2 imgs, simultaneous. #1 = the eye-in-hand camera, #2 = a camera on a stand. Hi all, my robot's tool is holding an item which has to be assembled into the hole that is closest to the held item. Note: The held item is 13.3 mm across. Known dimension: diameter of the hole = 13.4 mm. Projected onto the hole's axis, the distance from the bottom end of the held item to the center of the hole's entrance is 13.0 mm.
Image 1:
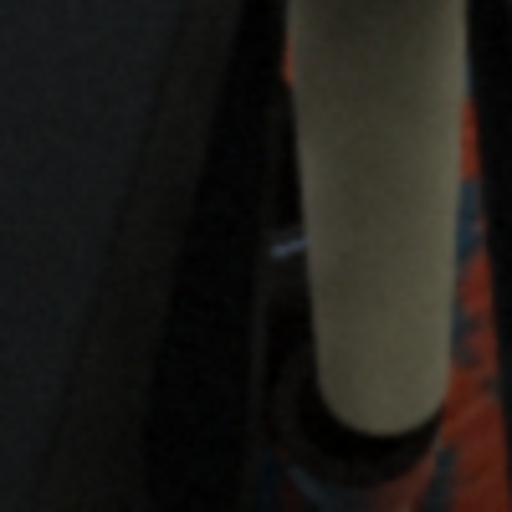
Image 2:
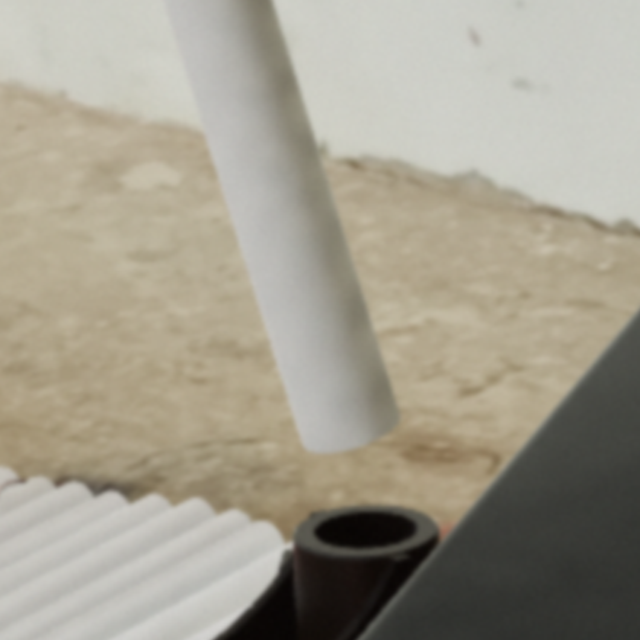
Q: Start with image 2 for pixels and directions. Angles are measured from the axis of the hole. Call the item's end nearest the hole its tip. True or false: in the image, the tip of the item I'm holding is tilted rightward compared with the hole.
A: True
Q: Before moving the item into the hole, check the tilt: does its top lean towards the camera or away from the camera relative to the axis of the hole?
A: towards
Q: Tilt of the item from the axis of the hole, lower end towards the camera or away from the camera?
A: away
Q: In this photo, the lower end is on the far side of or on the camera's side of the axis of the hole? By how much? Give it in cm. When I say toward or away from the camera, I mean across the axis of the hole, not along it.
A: far side, 0.3 cm
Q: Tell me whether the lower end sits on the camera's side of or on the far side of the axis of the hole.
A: far side
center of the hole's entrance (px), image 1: (356, 407)
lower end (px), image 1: (383, 379)
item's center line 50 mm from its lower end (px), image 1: (379, 135)
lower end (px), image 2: (351, 430)
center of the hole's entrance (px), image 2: (366, 530)
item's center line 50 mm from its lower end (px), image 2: (242, 78)
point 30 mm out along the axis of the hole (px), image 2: (351, 314)
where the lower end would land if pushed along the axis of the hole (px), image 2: (357, 523)
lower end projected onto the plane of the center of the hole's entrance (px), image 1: (384, 401)
